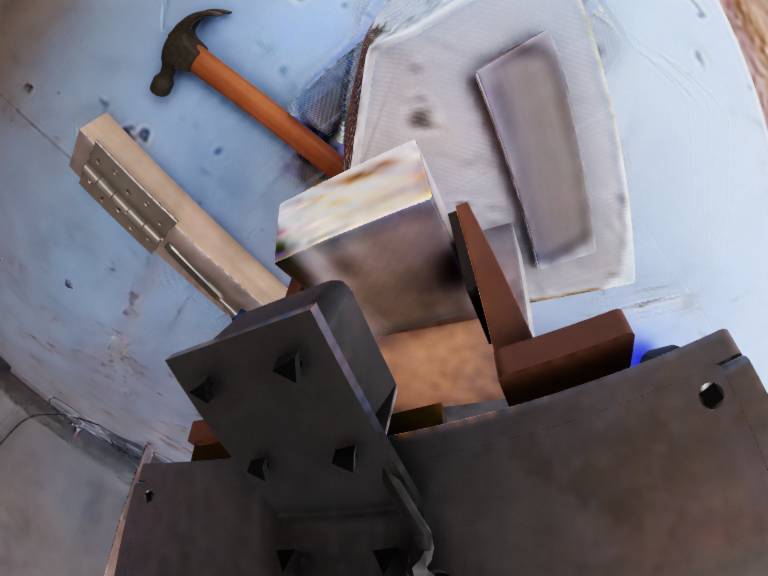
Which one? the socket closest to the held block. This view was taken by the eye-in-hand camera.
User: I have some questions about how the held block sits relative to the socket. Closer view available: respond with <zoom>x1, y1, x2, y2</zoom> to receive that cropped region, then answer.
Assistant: <zoom>240, 90, 530, 380</zoom>
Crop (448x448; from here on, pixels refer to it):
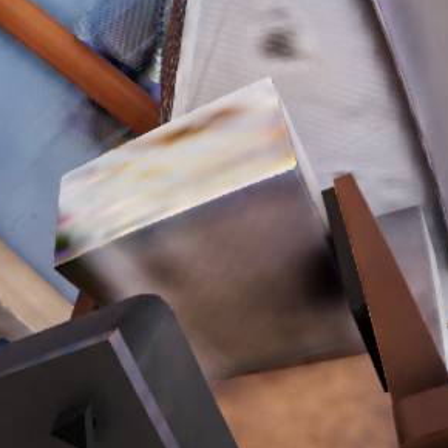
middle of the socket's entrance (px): [288, 328]
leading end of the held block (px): [275, 325]
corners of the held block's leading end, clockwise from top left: [192, 312], [348, 259], [372, 339], [200, 392]
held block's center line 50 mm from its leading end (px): [196, 218]
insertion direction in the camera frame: [0.44, 0.70, 0.57]
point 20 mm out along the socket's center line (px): [260, 276]
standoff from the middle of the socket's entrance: 4.5 mm
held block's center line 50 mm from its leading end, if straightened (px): [191, 177]
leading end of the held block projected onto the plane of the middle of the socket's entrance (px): [281, 336]
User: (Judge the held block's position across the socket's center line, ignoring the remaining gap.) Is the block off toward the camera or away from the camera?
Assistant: toward the camera
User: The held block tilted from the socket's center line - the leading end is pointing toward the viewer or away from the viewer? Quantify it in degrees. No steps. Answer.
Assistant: away, 18°
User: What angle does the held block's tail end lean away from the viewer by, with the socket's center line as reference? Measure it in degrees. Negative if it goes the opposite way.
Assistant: -18
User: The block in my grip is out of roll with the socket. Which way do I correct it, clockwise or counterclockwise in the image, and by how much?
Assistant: Clockwise, by 9°.
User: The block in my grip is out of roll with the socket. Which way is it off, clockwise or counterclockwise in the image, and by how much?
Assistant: Counterclockwise, by 9°.
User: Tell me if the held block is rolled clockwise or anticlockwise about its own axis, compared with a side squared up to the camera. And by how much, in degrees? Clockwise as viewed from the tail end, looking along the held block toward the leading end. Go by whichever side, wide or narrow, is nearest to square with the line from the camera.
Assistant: clockwise, 22°
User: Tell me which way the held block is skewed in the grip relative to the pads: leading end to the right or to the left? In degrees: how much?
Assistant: left, 1°
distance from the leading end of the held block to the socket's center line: 3.2 mm
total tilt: 18°
